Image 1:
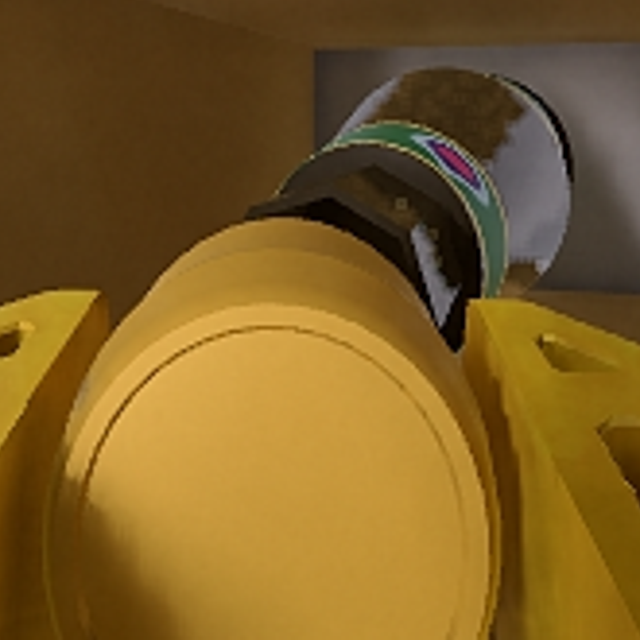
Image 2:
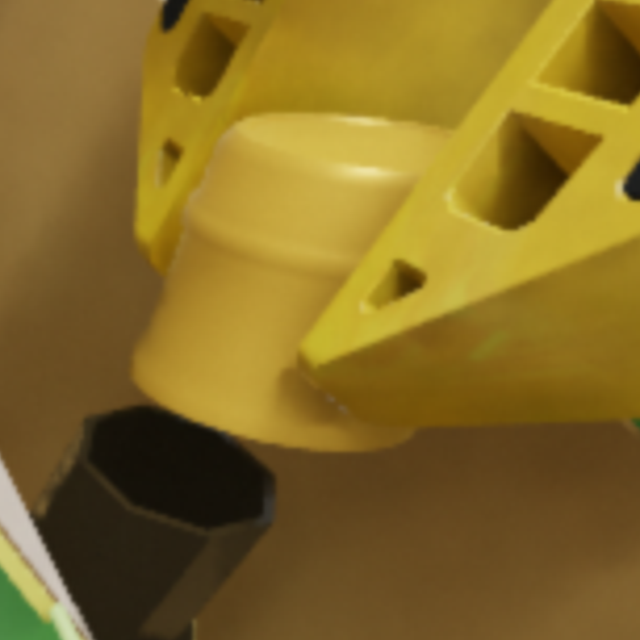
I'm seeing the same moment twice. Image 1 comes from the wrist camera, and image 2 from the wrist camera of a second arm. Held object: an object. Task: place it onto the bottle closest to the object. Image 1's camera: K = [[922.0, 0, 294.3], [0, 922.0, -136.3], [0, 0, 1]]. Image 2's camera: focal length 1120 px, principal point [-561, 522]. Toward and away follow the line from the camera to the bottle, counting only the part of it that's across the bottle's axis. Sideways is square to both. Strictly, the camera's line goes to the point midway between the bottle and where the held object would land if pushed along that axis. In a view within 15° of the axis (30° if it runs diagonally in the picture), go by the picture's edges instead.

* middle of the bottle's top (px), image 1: [319, 309]
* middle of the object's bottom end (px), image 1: [283, 391]
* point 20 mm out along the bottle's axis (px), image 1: [271, 352]
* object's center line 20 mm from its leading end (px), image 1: [276, 464]
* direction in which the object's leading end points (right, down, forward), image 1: [0.01, 0.25, 0.97]
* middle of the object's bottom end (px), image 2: [265, 392]
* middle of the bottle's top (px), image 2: [177, 466]
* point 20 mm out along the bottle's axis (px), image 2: [249, 360]
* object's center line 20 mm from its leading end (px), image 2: [327, 252]
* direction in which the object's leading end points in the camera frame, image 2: [0.00, 0.84, 0.54]
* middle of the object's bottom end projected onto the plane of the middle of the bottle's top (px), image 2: [210, 468]
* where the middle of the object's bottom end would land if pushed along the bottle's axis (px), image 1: [317, 354]
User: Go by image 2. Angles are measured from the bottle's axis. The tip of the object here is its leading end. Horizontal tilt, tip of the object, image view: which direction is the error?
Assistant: Right
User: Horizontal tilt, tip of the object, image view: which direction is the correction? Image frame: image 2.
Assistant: Left
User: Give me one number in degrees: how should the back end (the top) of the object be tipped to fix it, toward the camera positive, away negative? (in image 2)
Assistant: +10.2°
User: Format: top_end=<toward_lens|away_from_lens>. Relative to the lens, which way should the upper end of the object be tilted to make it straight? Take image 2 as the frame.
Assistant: top_end=toward_lens
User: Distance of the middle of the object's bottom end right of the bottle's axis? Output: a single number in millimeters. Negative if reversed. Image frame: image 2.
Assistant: +3.7
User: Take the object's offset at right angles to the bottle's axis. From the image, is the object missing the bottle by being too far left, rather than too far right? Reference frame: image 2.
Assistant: No
